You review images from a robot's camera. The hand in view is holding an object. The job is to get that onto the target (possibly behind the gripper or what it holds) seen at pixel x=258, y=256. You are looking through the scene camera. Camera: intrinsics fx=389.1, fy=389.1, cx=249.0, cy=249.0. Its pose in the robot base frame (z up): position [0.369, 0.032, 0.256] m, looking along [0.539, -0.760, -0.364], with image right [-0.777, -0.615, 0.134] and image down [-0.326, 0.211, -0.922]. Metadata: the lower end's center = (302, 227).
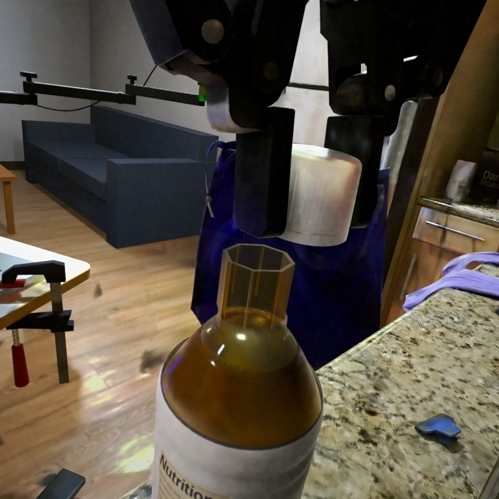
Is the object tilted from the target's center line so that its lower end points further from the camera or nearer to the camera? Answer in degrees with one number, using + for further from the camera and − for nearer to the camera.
3
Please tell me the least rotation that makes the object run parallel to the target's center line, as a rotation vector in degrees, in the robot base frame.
[2, 2, 0]
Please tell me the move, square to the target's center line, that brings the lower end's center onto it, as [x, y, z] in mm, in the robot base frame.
[9.2, 9.8, 0.0]
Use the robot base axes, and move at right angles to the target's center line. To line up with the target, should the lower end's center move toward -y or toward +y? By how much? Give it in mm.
+y, 10 mm
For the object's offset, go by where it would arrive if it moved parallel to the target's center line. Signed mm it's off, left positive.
-13 mm
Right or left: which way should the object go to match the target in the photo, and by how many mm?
Left, 13 mm
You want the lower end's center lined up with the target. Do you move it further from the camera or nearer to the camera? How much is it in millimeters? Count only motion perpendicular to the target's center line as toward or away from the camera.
Nearer, 4 mm
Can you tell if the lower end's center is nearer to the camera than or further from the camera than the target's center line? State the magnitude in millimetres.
Further, 4 mm
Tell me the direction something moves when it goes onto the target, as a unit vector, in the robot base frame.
[0.00, 0.00, -1.00]
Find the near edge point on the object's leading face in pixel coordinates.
(301, 244)
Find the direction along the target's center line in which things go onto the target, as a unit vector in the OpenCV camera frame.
[-0.13, 0.92, 0.36]
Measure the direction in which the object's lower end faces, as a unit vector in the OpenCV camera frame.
[-0.14, 0.90, 0.41]
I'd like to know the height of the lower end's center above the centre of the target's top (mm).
12 mm
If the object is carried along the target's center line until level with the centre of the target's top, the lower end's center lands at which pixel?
(296, 259)
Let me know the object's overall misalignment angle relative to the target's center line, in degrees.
3°
